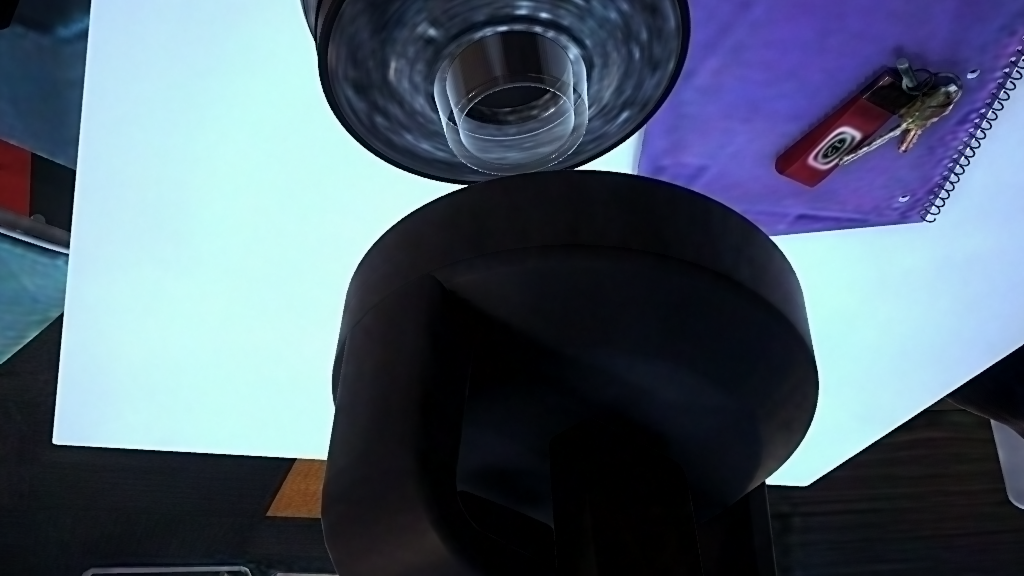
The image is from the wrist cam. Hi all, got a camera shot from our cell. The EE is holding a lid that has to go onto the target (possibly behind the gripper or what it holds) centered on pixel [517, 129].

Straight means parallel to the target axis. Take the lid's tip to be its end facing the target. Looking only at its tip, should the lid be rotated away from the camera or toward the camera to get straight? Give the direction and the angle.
Toward the camera, 9°
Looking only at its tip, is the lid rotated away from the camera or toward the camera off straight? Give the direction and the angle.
Away from the camera, 9°
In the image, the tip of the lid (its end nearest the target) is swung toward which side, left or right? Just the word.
right
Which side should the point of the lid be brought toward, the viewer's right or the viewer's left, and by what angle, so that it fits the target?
The viewer's left, 8°
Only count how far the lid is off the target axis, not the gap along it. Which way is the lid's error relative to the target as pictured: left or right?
Right
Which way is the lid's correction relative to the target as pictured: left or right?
Left
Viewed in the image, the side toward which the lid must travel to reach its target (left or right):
Left
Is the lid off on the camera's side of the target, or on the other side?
the camera's side
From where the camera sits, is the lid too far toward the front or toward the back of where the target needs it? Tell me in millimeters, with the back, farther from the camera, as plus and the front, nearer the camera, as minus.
-1.3 mm
